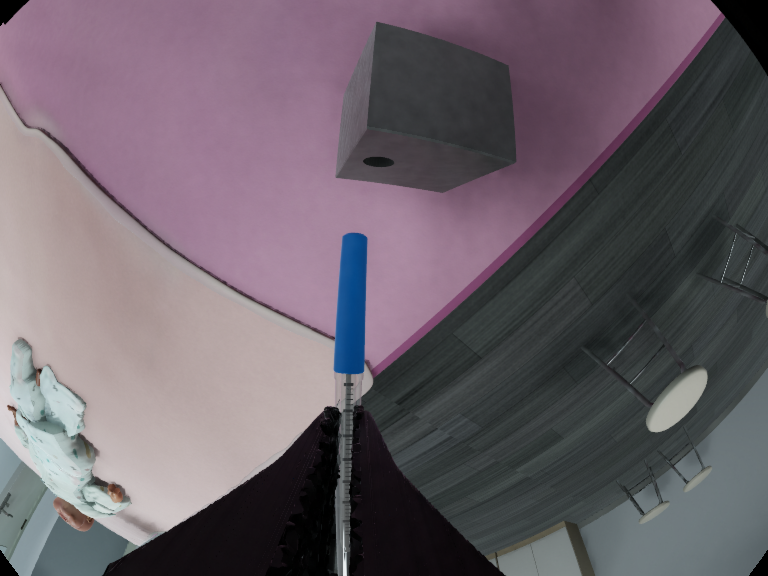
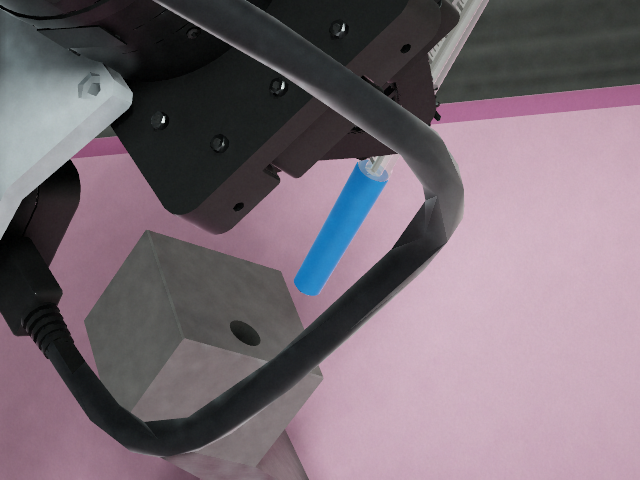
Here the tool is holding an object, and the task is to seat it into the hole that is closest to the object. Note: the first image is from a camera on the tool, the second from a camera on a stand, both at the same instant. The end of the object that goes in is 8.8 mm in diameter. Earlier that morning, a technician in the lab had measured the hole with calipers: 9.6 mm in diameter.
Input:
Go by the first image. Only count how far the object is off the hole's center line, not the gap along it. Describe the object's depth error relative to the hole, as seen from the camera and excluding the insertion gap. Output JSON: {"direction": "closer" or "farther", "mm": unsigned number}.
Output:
{"direction": "farther", "mm": 1.9}
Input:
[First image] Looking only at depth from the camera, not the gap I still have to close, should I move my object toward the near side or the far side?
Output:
Toward the near side.
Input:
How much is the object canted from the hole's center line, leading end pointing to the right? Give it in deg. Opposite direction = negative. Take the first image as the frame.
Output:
0
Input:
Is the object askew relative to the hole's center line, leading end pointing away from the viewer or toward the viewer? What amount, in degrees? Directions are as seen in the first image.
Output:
away, 9°
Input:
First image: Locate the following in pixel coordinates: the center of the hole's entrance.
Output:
[378, 162]
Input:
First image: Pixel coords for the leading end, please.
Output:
[355, 235]
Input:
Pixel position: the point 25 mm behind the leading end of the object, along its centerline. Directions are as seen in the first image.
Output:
[350, 317]
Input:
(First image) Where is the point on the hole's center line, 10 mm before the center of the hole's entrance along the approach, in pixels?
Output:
[376, 192]
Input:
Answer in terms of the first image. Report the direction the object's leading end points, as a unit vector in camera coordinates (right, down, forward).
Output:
[0.04, -0.99, 0.10]
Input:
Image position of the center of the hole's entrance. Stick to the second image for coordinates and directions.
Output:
[245, 333]
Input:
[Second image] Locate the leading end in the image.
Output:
[305, 287]
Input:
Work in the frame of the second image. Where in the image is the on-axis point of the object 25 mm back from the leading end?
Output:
[346, 217]
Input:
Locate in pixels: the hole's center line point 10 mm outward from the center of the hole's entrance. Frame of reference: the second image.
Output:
[264, 306]
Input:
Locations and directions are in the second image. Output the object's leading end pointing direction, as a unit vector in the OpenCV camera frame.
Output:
[-0.42, 0.73, 0.54]
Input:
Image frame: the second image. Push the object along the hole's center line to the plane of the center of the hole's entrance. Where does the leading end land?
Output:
[259, 349]
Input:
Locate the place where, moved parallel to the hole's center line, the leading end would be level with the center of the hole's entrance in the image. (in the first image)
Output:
[359, 163]
